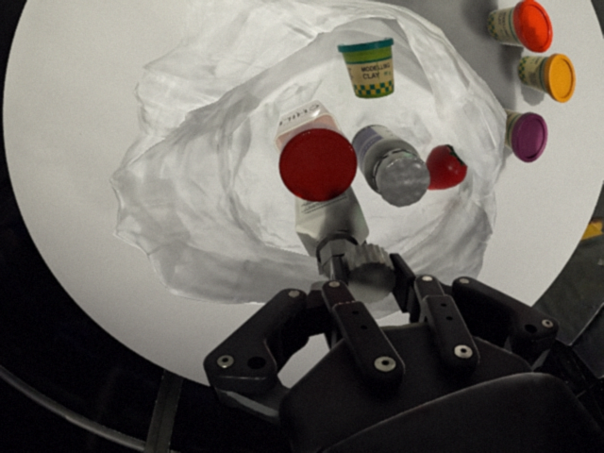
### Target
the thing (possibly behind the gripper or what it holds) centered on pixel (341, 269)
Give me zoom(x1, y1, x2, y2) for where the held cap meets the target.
zoom(300, 190, 440, 330)
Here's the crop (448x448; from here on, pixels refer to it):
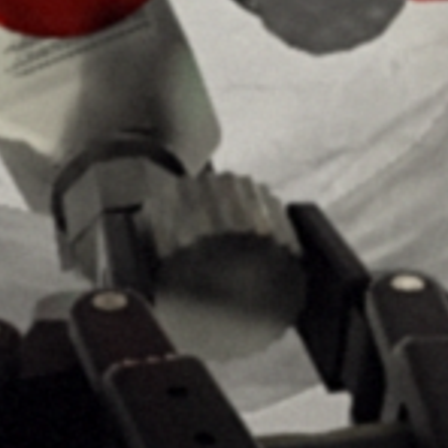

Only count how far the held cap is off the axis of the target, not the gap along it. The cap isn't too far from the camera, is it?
No, it isn't.

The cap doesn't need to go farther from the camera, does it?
Yes, it does.

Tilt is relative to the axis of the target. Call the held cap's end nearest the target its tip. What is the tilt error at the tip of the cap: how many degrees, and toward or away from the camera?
6° away from the camera

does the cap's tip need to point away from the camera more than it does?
no
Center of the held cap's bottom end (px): [207, 241]
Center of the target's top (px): [133, 252]
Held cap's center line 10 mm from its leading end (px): [216, 272]
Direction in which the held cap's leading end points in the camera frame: [0.02, -0.46, 0.89]
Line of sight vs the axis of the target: 43 degrees
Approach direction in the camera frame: [-0.03, -0.54, 0.84]
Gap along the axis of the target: 8.4 mm
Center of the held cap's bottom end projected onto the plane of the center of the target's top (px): [198, 214]
